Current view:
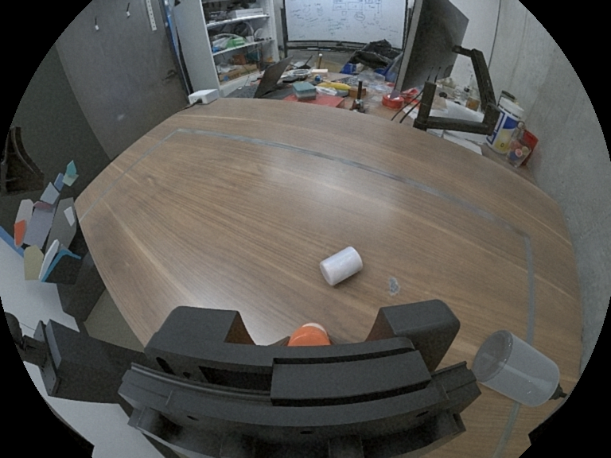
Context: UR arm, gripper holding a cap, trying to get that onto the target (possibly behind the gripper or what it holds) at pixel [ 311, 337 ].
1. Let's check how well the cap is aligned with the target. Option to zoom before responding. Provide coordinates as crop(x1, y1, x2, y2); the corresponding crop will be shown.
crop(280, 280, 380, 380)
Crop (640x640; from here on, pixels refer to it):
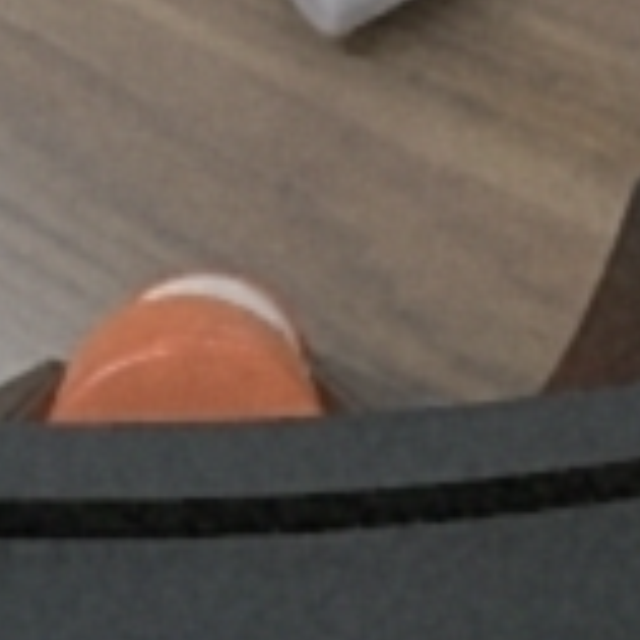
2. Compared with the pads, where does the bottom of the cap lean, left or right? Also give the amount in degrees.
Can't tell exactly from this view: probably between 51 deg left and 11 deg right. I'd look again from closer, or from another side.
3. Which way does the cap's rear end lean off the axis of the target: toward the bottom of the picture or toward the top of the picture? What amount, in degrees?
Hard to tell from this view: probably between 10 deg up and 31 deg down. I'd look again from closer, or from another side.
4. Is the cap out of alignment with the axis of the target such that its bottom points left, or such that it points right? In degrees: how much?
Hard to tell from this view: probably between 36 deg left and 6 deg right. A closer look or another angle would help.
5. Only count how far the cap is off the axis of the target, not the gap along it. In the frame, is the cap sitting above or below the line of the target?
Below
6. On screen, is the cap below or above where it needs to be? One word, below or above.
below
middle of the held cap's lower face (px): (186, 414)
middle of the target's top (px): (203, 367)
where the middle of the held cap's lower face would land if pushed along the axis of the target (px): (191, 423)
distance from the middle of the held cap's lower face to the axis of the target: 7 mm
